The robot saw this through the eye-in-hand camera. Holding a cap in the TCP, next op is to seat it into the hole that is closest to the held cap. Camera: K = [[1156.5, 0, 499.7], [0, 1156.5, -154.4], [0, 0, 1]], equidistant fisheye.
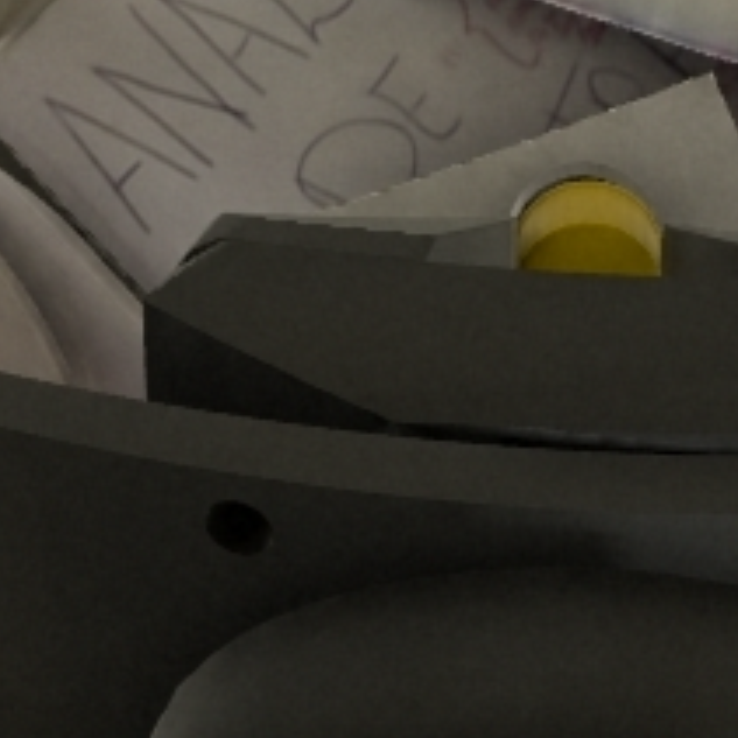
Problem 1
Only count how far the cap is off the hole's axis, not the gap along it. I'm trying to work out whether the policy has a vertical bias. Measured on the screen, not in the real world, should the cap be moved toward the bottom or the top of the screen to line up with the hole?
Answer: Top
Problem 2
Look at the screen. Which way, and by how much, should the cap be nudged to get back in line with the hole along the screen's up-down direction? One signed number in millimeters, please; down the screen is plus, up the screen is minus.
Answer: -3.6 mm
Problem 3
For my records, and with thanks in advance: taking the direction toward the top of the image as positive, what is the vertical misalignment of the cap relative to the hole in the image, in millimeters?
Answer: -3.6 mm
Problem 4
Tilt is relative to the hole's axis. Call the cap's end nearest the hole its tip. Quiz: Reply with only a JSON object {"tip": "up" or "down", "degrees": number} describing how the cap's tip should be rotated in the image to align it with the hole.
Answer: {"tip": "down", "degrees": 24.4}
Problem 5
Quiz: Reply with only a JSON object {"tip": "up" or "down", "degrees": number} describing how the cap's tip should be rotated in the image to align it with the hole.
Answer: {"tip": "down", "degrees": 24.4}
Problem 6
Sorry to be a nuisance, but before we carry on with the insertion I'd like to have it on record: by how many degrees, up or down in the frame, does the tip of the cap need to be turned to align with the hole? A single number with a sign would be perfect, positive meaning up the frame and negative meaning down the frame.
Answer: -24.4°
